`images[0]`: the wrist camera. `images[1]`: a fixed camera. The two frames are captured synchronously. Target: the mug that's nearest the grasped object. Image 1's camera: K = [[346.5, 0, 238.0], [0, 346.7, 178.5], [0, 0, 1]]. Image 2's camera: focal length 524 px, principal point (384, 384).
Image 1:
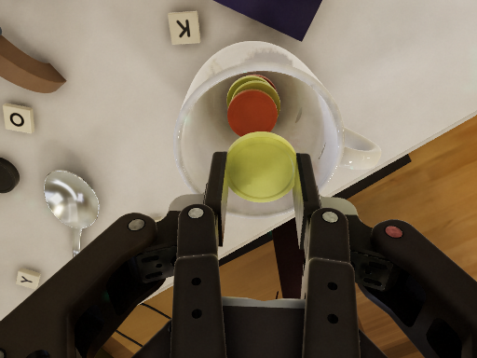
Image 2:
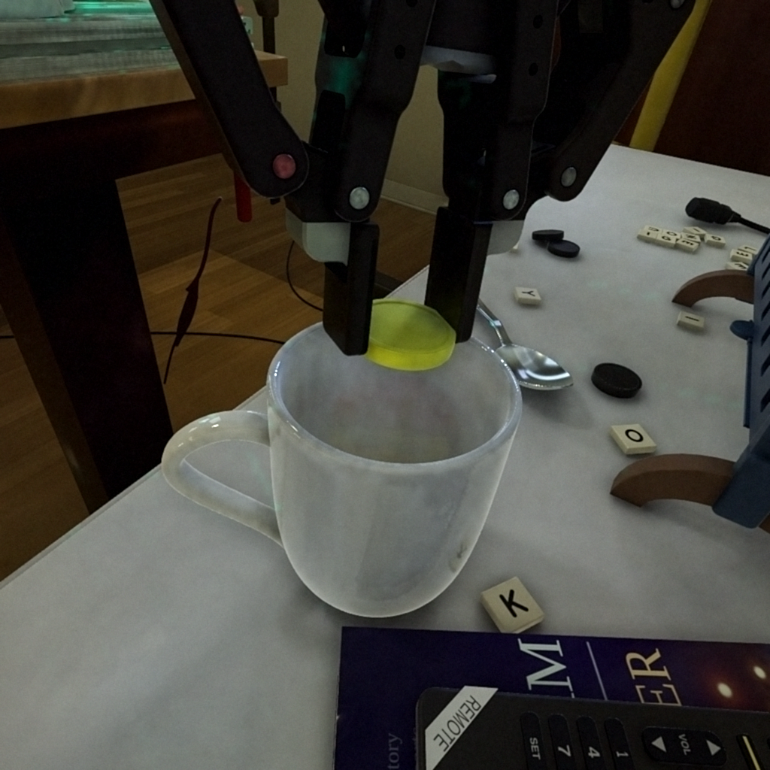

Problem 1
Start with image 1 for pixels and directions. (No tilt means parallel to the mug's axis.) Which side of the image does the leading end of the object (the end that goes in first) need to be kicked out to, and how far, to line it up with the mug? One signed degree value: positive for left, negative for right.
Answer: 4°
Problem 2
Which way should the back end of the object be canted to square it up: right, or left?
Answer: It should be canted right.
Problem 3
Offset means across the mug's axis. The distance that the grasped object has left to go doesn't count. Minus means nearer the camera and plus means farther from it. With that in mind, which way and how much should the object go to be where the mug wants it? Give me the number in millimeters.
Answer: -1 mm
